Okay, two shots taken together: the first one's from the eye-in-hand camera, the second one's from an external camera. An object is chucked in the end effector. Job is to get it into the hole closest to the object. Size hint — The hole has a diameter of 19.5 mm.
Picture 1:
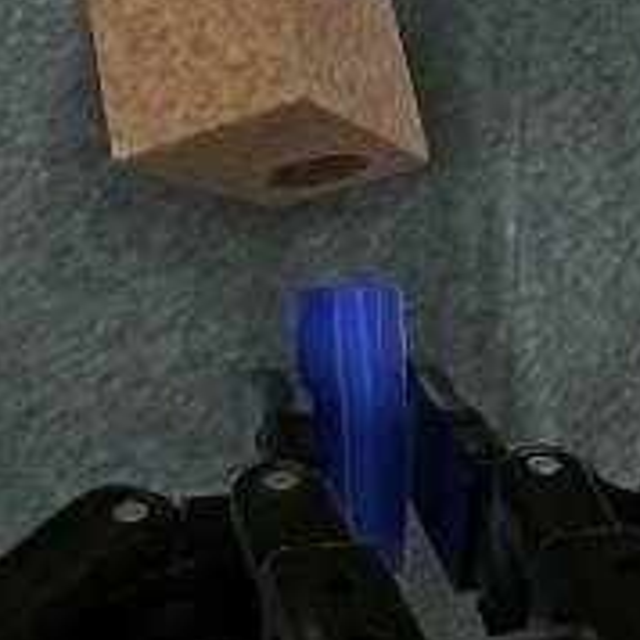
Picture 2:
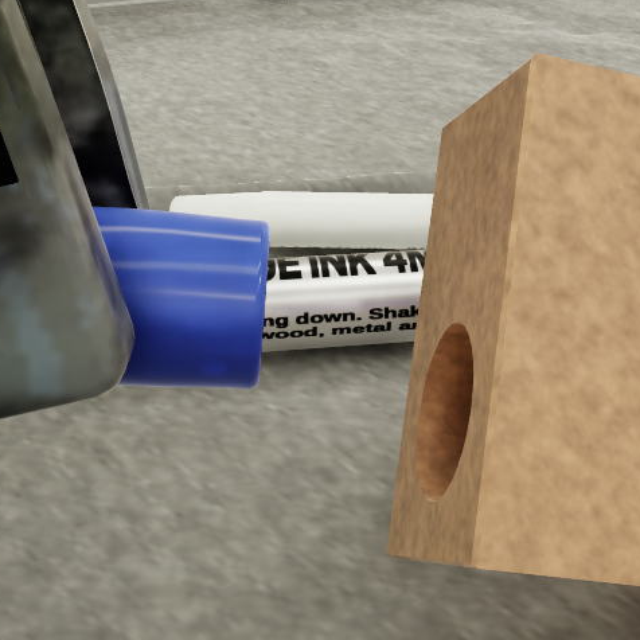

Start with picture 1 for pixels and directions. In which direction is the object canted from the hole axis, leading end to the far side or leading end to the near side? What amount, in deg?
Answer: near side, 8 deg

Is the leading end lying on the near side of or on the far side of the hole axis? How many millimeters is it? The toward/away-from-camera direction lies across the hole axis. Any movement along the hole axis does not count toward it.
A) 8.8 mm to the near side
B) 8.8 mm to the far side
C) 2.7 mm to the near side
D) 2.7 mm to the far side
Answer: A

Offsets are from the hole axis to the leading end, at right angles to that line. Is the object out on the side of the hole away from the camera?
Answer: No

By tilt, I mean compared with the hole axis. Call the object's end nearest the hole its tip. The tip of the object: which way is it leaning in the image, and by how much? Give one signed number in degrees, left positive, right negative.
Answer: -8°

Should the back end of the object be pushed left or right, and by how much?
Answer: Right, 8°
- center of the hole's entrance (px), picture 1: [314, 172]
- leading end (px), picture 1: [346, 286]
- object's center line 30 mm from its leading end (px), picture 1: [354, 472]
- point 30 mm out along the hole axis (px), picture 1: [347, 344]
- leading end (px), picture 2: [265, 305]
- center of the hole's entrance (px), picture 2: [443, 411]
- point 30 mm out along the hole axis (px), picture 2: [163, 370]
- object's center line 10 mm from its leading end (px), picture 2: [164, 298]
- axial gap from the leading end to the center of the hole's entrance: 21.6 mm
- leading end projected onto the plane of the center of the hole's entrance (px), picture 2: [465, 337]
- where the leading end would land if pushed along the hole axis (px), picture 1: [321, 157]

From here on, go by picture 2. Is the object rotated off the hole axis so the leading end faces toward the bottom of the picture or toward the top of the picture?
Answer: up

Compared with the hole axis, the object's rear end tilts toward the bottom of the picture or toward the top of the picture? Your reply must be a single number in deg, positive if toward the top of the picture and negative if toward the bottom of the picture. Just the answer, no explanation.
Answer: -6
